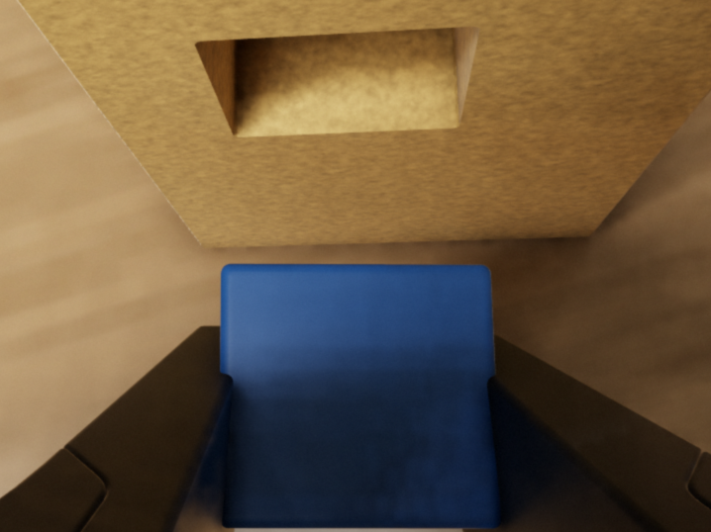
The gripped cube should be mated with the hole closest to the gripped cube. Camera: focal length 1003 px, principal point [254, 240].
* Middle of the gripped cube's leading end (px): [343, 284]
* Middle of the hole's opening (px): [340, 89]
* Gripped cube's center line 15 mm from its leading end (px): [345, 427]
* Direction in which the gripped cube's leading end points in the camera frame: [0.00, -0.98, 0.20]
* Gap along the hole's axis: 19.7 mm
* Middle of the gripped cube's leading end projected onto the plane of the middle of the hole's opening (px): [339, 110]
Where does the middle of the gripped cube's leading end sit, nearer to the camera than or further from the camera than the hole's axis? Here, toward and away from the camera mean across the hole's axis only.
Further
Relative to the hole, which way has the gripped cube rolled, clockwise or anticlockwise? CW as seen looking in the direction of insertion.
Clockwise
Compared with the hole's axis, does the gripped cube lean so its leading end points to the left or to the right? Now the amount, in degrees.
0°
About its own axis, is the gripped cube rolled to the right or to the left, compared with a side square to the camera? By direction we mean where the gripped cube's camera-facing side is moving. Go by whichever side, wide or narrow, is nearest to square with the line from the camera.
Right
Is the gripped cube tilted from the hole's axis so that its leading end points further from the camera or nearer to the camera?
Nearer
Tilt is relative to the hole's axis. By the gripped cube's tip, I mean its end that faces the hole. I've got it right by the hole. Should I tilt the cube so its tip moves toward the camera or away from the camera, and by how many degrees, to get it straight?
Tip away from the camera, 2°
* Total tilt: 2°
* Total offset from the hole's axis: 6.1 mm
